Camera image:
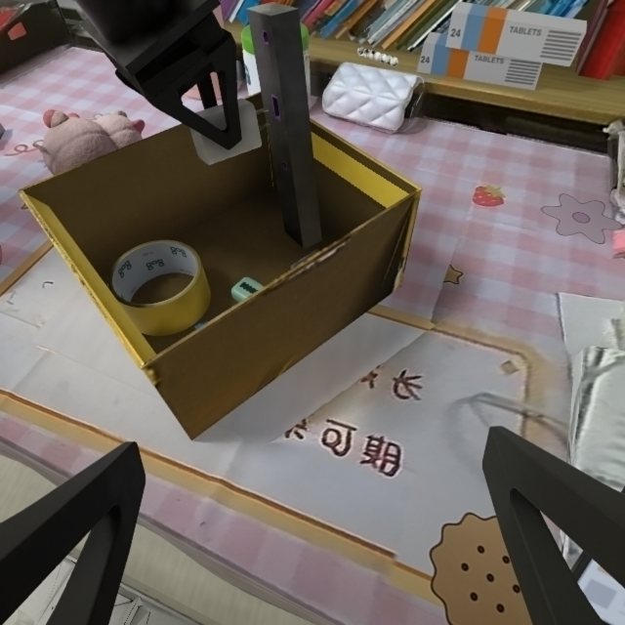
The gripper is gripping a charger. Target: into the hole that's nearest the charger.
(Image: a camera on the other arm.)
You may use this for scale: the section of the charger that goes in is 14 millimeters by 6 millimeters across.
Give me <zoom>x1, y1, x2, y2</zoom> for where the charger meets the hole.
<zoom>200, 70, 300, 170</zoom>
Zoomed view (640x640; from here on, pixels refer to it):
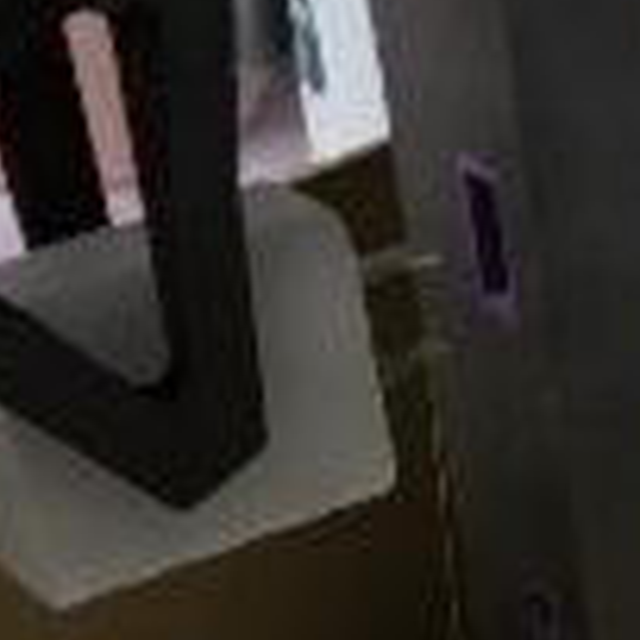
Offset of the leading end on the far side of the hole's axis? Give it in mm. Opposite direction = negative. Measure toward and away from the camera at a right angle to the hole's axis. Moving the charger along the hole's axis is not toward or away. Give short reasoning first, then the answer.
Leading end at [439, 299], hole at [489, 243]
Gap along the axis ≈ 5.0 mm
Pushed straight in, it lands at [472, 287]
Its miss has a component of 29.6 px away from the camera
Scale that way ≈ 3.12 px/mm
Offset = 29.6 / 3.12 = 9.5 mm
=> 9.5
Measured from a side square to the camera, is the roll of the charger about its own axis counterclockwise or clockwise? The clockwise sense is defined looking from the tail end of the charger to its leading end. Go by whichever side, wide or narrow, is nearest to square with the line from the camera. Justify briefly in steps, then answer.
Across its leading end, its midline runs from [429, 242] to [448, 354]
Square to the camera, that would run from [421, 242] to [456, 355]
So it's rolled about 20° clockwise
=> Clockwise
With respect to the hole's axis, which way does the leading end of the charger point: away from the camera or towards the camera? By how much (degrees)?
1° away
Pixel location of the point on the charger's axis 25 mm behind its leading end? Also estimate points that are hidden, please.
[267, 356]
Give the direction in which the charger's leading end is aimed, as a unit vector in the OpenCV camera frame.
[0.84, -0.44, 0.33]
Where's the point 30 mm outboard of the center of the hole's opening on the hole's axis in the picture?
[278, 315]
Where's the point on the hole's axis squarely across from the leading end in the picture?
[455, 255]
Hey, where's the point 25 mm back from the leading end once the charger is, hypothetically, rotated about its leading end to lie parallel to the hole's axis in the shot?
[267, 358]
